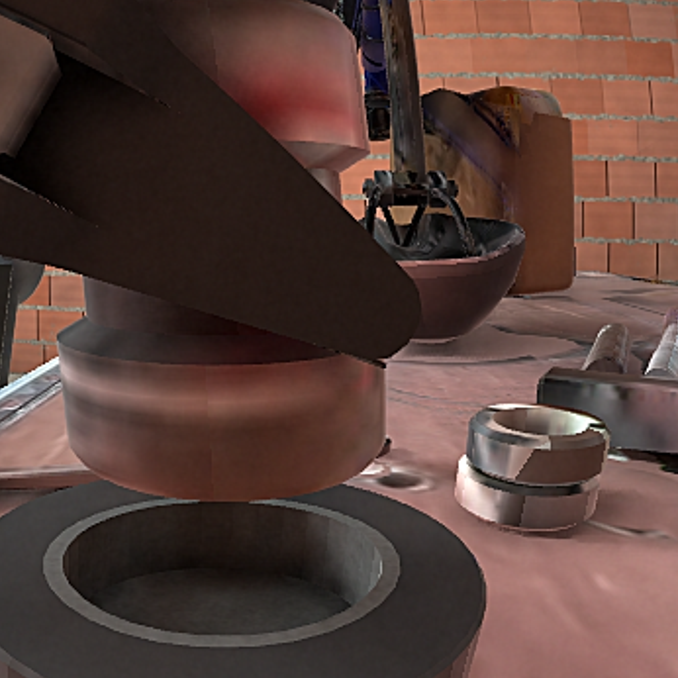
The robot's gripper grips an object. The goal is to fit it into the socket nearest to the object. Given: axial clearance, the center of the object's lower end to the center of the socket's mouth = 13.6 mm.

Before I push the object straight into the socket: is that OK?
Yes. It's lined up and straight, so push it straight in.
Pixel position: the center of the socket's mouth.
(224, 556)
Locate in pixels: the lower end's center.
(227, 445)
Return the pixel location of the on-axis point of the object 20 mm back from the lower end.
(230, 264)
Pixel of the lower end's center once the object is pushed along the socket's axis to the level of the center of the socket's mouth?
(221, 555)
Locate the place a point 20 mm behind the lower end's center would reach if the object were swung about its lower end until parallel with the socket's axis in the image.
(231, 263)
